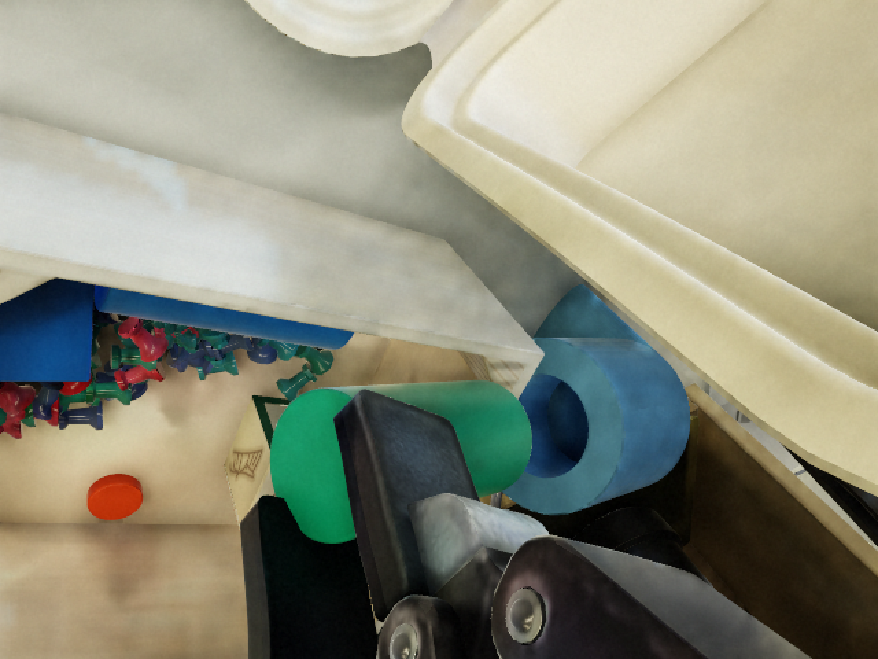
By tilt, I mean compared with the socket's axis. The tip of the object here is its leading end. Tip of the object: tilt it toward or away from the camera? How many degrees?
Toward, 6.6°
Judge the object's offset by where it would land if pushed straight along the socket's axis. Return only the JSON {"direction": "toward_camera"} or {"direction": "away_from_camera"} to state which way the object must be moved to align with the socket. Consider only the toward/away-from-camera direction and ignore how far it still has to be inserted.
{"direction": "away_from_camera"}
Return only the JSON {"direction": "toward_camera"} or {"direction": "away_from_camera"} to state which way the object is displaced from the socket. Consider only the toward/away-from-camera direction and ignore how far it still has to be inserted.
{"direction": "toward_camera"}
